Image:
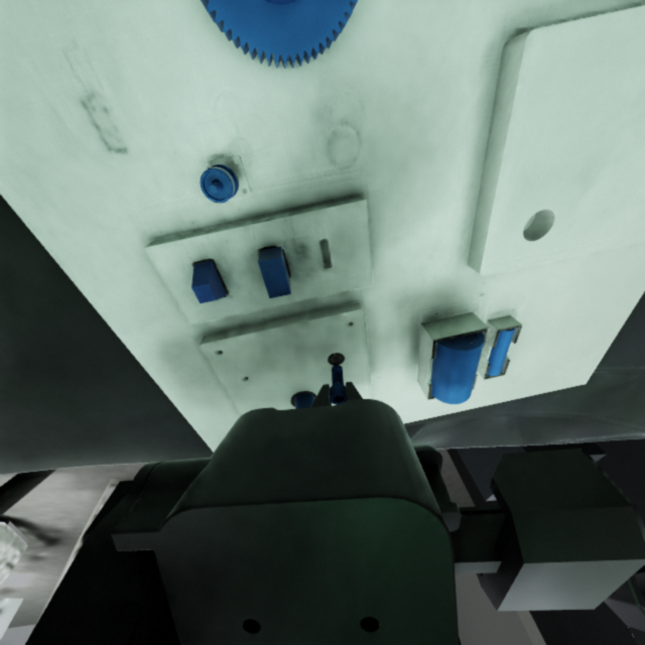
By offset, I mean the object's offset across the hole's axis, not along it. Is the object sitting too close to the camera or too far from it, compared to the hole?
Too far
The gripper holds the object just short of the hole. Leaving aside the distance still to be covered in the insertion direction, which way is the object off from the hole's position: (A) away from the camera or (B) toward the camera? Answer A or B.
A
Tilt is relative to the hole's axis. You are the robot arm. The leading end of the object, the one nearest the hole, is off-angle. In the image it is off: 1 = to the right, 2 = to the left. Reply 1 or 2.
1
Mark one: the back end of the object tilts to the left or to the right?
left
